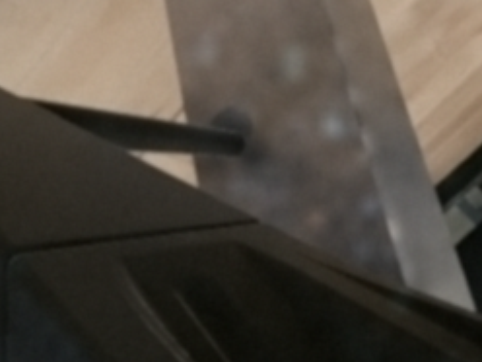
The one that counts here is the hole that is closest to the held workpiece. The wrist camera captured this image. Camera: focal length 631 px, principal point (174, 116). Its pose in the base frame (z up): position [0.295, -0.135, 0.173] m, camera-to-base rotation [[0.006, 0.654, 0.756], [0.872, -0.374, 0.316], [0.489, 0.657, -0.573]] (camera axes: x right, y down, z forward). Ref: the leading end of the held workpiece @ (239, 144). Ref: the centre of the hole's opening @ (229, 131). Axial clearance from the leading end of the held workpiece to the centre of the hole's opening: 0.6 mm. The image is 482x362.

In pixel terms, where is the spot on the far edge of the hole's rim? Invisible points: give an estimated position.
(210, 123)

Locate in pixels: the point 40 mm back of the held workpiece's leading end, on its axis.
(101, 130)

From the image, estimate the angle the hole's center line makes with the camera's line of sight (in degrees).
34°

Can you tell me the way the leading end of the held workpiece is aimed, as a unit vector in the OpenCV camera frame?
[0.56, 0.09, 0.82]

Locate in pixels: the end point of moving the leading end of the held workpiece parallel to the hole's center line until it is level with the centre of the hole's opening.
(241, 145)

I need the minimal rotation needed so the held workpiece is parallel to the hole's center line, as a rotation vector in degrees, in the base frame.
[5, -6, -5]

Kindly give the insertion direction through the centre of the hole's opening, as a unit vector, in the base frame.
[0.75, 0.66, 0.00]

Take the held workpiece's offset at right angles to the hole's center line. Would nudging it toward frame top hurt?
No

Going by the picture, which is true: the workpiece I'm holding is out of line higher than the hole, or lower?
lower

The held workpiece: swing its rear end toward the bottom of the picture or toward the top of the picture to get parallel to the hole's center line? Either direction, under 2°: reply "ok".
Up

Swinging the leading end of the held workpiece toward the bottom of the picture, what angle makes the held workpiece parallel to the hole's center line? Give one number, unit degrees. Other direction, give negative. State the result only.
+8

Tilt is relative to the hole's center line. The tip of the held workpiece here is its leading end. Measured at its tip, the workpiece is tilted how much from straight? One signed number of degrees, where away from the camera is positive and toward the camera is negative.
+5°

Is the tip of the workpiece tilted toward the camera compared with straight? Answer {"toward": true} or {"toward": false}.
{"toward": false}

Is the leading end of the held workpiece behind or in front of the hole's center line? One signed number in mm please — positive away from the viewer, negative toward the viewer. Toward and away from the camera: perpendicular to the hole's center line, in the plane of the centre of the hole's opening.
-4

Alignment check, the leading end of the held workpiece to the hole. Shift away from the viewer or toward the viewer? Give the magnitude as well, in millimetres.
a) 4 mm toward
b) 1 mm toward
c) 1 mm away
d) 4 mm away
d
